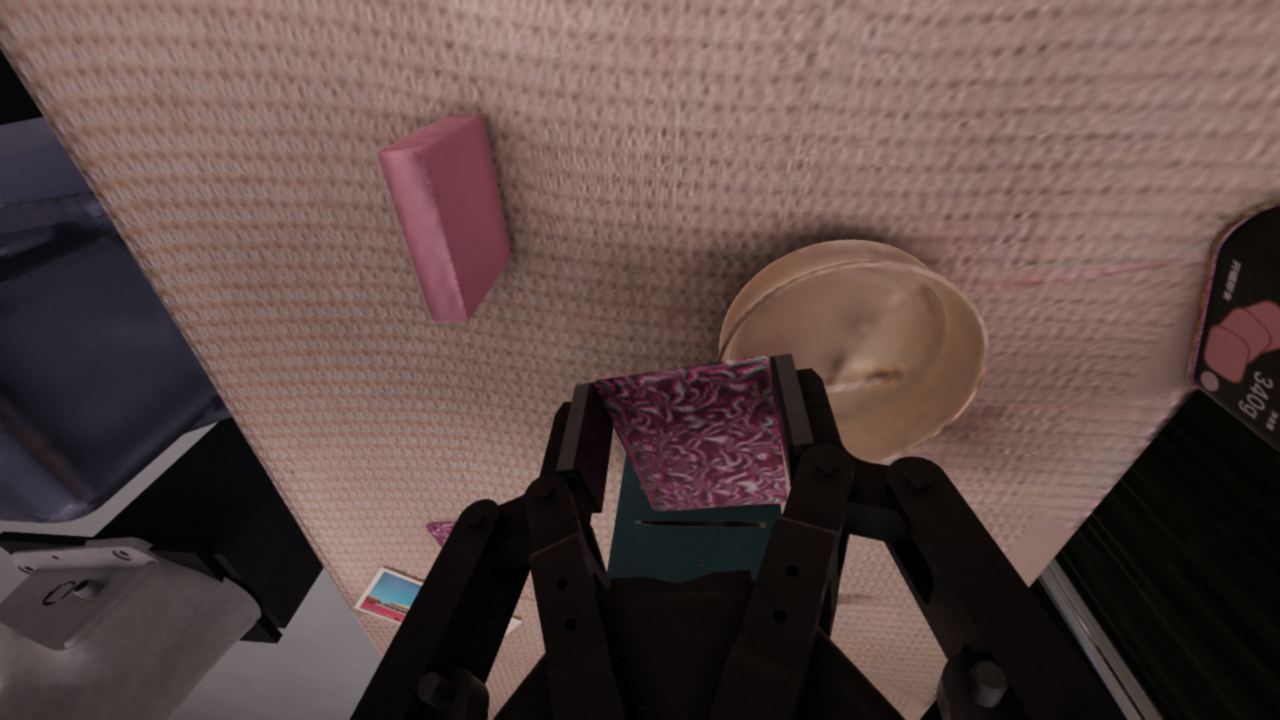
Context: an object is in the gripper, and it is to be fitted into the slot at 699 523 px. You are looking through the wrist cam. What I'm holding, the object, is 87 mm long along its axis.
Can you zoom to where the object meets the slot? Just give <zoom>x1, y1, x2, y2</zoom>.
<zoom>520, 280, 940, 700</zoom>
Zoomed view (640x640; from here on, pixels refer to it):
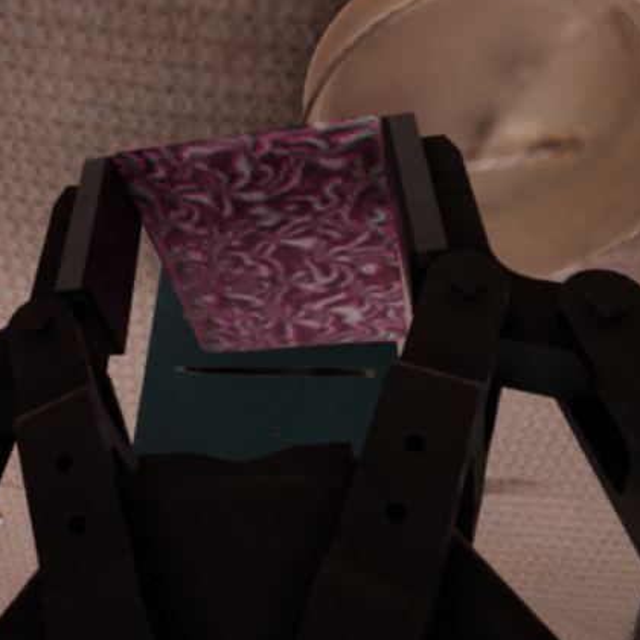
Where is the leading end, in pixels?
(303, 345)
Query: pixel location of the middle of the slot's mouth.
(273, 370)
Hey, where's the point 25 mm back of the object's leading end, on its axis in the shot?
(288, 298)
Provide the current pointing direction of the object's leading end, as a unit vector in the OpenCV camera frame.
[0.25, 0.69, 0.68]
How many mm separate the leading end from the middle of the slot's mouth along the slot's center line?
39.0 mm
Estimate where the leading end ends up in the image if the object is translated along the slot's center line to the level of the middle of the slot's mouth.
(304, 426)
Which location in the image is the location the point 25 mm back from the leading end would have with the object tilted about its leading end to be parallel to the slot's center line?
(302, 284)
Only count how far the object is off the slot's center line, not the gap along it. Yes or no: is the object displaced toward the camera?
Yes
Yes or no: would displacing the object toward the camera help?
No
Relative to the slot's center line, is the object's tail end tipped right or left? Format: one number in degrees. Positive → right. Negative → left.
-8
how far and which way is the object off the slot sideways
9.2 mm right
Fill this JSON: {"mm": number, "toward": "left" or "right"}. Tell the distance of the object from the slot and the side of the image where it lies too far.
{"mm": 9.2, "toward": "right"}
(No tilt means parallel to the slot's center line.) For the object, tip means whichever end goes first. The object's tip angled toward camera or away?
away
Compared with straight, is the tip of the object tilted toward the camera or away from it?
The tip is tilted 9° away from the camera.
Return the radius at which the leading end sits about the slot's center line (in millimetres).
22.5
